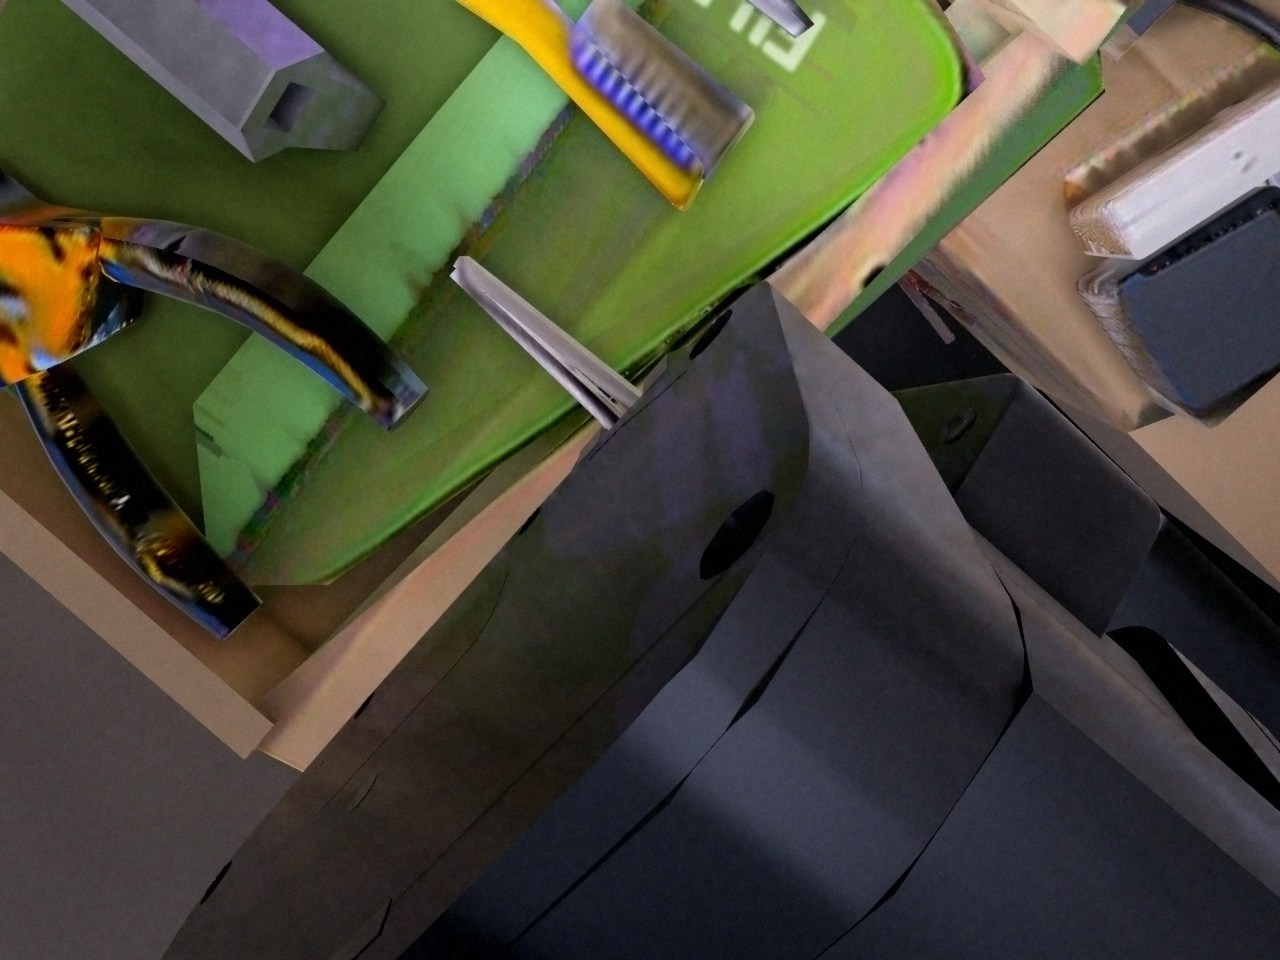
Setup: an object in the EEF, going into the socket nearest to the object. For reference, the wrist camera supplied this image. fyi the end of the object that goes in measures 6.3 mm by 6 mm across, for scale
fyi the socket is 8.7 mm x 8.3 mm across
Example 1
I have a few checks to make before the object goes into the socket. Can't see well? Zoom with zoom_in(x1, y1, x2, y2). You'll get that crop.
zoom_in(190, 0, 600, 410)
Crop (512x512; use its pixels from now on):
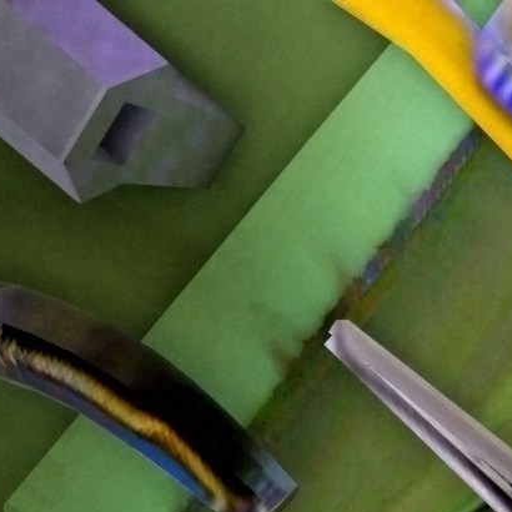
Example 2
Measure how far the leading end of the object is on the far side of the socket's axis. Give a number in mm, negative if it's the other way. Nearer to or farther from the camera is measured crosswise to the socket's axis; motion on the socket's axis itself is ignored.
10
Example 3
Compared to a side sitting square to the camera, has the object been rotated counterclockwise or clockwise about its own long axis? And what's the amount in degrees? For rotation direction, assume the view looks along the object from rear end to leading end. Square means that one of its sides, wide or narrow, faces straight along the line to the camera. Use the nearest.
Counterclockwise, 11°
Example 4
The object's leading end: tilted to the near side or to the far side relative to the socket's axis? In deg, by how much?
Near side, 1°
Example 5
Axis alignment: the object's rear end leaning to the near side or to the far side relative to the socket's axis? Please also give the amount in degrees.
Far side, 1°
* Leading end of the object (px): x=334, y=330
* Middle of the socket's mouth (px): x=124, y=135
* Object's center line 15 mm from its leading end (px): x=417, y=401
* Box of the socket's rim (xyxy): [89, 102, 157, 165]
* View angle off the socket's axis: 64°
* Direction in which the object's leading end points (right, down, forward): [-0.76, -0.65, -0.05]
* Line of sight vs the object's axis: 77°
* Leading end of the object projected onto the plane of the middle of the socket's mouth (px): x=141, y=167
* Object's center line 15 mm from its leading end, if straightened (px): x=418, y=400
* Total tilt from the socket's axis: 1°
